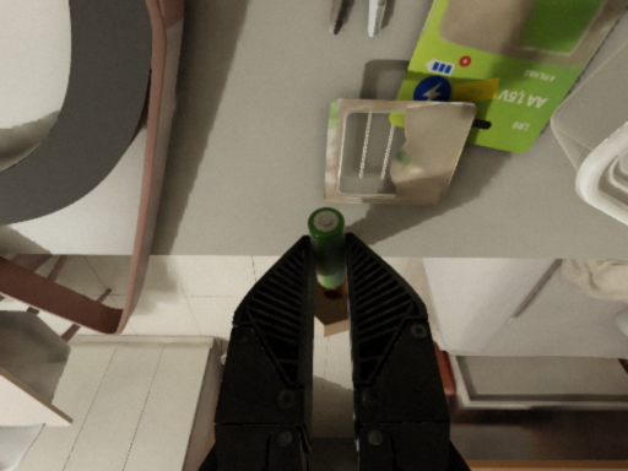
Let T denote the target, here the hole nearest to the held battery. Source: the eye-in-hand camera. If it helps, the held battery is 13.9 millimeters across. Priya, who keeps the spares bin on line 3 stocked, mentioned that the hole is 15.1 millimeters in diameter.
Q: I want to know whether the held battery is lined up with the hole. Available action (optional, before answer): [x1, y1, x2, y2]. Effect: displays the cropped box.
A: [290, 190, 440, 340]
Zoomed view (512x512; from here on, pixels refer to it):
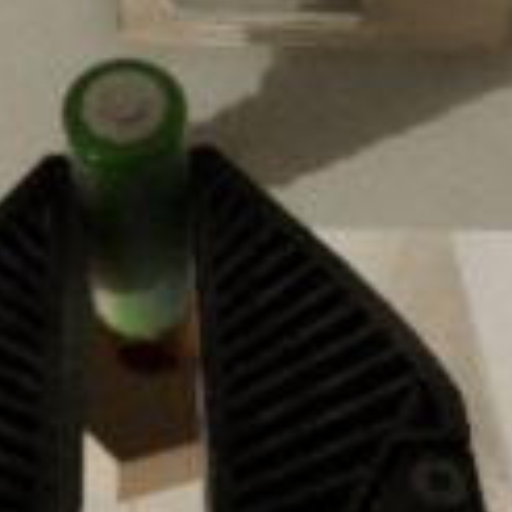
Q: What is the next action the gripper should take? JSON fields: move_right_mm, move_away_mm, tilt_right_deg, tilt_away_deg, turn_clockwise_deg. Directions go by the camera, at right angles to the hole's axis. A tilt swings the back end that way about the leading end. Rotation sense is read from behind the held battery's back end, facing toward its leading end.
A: {"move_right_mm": 2.0, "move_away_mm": 5.5, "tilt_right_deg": 4, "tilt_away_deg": -5, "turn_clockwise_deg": 0}
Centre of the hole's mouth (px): (150, 331)
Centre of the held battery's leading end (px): (141, 293)
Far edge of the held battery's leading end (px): (145, 250)
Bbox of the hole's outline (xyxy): [107, 290, 194, 374]
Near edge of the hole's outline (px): (146, 374)
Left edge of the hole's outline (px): (106, 326)
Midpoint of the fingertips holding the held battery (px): (134, 229)
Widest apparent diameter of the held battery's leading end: 95 px
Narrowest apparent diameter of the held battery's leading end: 87 px
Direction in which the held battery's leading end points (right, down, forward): [0.08, 0.52, 0.85]
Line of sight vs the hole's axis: 18°
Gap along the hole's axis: 33.7 mm
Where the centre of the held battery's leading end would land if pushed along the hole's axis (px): (135, 361)
